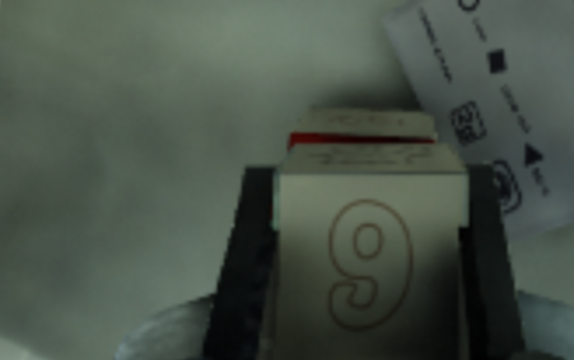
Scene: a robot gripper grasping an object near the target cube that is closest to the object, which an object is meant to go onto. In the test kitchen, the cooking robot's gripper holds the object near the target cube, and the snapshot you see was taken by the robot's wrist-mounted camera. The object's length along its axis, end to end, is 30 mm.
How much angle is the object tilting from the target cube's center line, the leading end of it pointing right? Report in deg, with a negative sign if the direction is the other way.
-1.1
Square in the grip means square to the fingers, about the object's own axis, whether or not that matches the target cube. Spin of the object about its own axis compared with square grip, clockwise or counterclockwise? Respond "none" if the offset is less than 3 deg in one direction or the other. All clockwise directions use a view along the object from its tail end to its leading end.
none
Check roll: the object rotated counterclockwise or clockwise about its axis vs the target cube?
Counterclockwise
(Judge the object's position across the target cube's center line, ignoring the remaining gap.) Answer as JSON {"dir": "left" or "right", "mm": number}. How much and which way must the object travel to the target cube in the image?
{"dir": "left", "mm": 2.9}
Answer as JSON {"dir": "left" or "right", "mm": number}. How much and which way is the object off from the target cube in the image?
{"dir": "right", "mm": 2.9}
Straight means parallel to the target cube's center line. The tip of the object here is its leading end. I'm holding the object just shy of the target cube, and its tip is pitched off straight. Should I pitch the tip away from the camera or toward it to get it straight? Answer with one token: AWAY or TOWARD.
TOWARD
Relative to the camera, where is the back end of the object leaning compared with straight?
Toward the camera
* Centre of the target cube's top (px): [359, 213]
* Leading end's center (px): [372, 226]
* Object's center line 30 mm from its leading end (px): [370, 274]
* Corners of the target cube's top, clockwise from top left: [288, 131], [437, 137], [431, 297], [279, 291]
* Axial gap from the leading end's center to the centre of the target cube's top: 6.8 mm
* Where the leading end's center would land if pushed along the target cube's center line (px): [374, 215]
